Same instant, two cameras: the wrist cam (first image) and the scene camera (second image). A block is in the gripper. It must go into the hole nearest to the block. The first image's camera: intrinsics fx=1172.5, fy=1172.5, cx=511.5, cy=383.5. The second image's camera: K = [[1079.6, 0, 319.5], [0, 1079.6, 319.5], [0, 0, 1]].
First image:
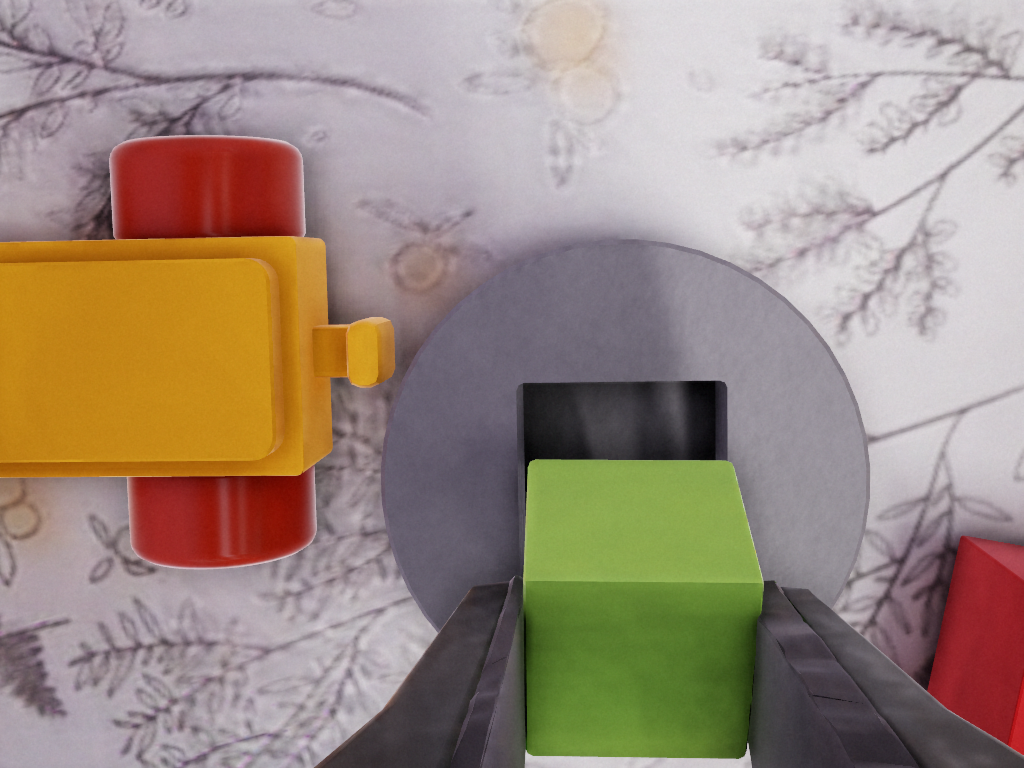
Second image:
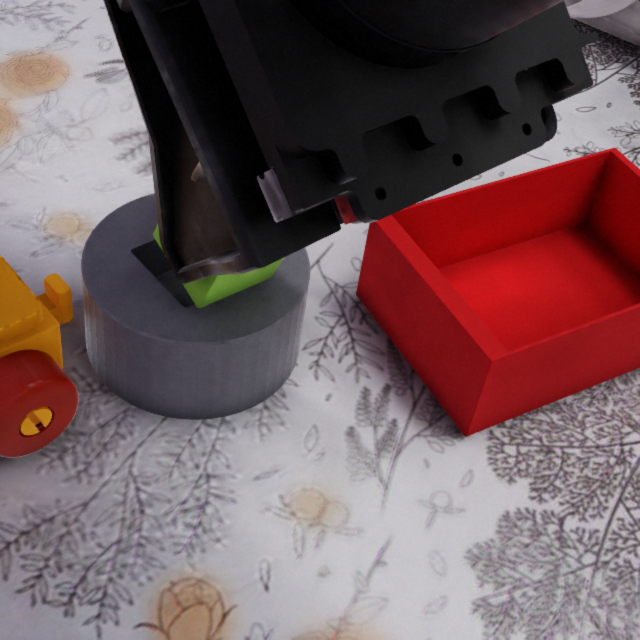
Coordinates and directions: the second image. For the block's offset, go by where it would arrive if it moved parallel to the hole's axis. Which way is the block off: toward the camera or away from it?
Toward the camera, 4.6 mm.
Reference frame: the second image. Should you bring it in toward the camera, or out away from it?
Out away from it
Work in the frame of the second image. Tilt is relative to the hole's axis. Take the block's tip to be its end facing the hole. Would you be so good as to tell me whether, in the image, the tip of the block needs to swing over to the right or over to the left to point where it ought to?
It needs to swing 14° over to the right.
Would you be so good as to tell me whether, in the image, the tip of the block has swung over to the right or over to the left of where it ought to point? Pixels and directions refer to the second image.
It has swung 14° over to the left.
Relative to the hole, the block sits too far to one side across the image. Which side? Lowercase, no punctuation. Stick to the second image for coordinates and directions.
right
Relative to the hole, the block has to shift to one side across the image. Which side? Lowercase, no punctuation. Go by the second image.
left
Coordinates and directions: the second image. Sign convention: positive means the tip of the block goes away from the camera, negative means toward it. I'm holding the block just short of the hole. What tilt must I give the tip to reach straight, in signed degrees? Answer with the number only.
-16
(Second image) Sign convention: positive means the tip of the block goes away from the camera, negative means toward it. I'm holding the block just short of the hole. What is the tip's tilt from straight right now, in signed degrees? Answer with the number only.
16
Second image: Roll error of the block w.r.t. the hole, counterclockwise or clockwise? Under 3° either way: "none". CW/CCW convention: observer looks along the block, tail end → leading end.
none
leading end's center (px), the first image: [627, 541]
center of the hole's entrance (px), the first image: [622, 485]
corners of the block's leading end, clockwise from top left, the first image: [528, 456], [733, 457], [719, 620], [529, 619]
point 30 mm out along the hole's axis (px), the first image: [629, 539]
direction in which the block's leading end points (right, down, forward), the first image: [0.03, -0.46, 0.89]
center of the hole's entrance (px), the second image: [197, 260]
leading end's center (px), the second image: [212, 257]
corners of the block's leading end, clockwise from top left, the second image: [151, 235], [226, 206], [271, 278], [197, 310]
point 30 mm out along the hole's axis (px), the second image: [201, 176]
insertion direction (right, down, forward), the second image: [-0.11, 0.69, 0.71]
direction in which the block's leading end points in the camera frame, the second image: [-0.35, 0.43, 0.83]
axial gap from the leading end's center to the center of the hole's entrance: 5.8 mm
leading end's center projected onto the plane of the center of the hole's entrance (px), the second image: [211, 272]
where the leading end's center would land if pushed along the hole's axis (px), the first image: [625, 530]
